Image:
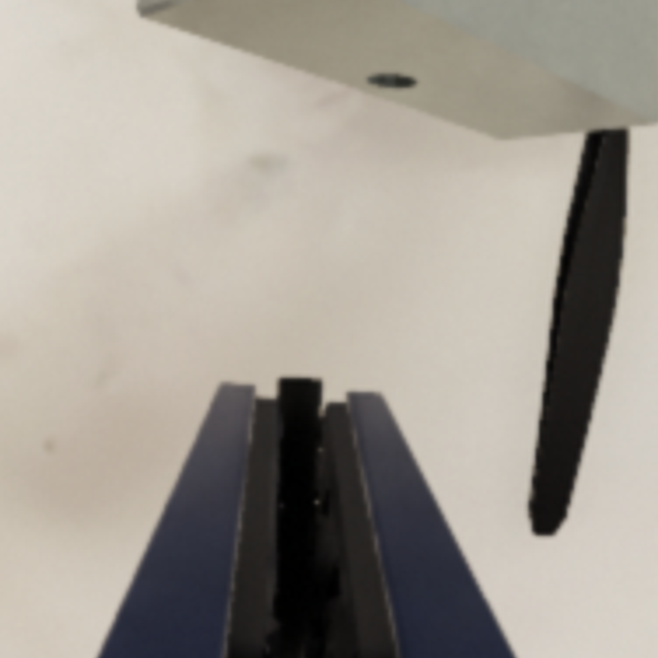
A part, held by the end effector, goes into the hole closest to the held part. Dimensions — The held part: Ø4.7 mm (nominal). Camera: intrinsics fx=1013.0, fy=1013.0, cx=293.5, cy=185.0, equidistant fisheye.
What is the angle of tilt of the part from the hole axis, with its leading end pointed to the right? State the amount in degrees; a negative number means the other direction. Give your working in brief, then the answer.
Leading end at (300, 378)
20 mm back along its center line: (288, 568)
If it were straight, that would be at (285, 565)
The difference has a component of 3.8 px to the right
At about 9.59 px/mm, that's 3.8 / 9.59 = 0.4 mm
Its back end leans asin(0.4 / 20) = 1° that way, so its leading end points to the left
Answer: -1

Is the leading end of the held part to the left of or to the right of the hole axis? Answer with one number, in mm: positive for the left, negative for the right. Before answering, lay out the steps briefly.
Leading end at (300, 378), hole at (392, 81)
Gap along the axis ≈ 33.5 mm
Pushed straight in, it lands at (325, 68)
Its miss has a component of 67.4 px to the left
Scale that way ≈ 9.05 px/mm
Offset = 67.4 / 9.05 = 7.4 mm
Answer: +7.4

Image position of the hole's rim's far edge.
(390, 87)

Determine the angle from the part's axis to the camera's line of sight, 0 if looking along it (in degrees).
86°

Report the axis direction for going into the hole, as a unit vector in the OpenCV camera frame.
[0.08, -0.98, 0.16]

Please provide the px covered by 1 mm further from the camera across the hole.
2.4
